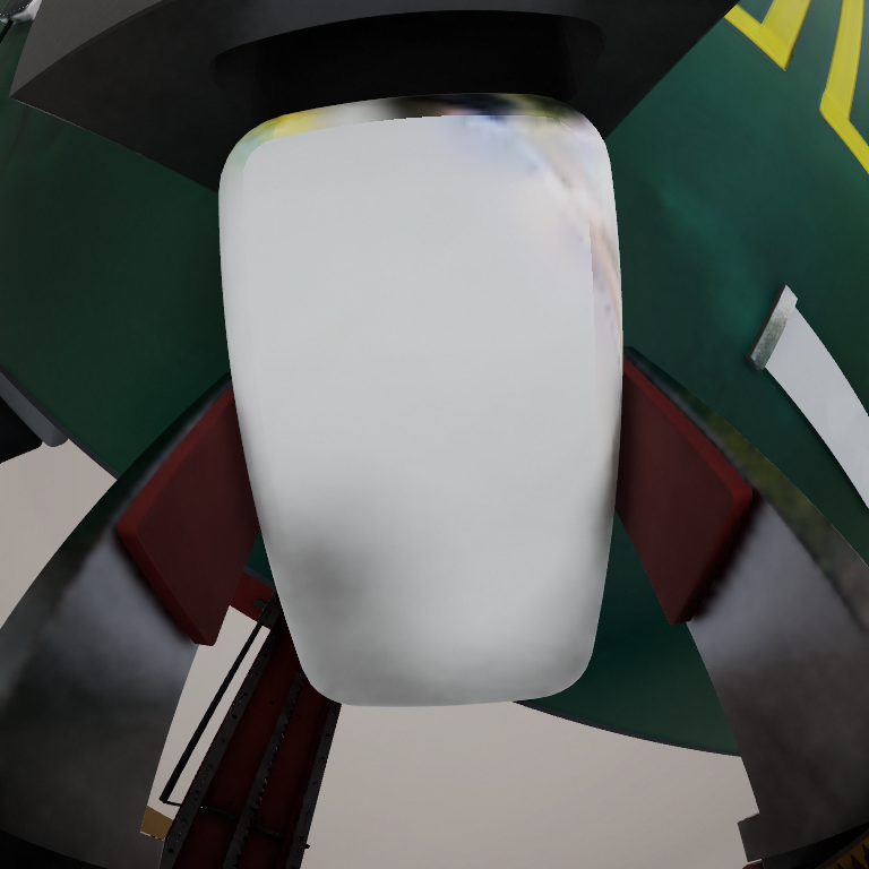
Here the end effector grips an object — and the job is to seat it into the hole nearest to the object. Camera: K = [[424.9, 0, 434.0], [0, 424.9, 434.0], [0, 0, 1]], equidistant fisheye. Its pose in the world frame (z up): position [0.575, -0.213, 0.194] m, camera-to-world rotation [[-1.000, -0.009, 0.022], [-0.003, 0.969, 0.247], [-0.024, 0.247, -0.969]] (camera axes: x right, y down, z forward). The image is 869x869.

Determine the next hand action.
Shift the object 5 mm nearer to the camera. Then guide it straight in.
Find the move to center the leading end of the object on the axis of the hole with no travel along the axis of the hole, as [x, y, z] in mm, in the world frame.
[-0.4, 0.0, 5.3]
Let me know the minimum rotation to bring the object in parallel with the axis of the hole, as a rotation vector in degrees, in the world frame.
[1, 0, 0]
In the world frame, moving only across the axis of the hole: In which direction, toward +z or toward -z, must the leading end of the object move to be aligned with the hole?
+z
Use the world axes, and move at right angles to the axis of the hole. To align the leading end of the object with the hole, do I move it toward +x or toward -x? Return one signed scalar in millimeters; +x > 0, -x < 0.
0
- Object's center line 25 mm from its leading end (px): (418, 250)
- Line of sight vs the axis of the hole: 55°
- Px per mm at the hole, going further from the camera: 3.0
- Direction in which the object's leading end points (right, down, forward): [-0.07, -0.96, -0.27]
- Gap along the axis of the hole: 9 mm
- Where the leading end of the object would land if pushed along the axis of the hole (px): (407, 83)
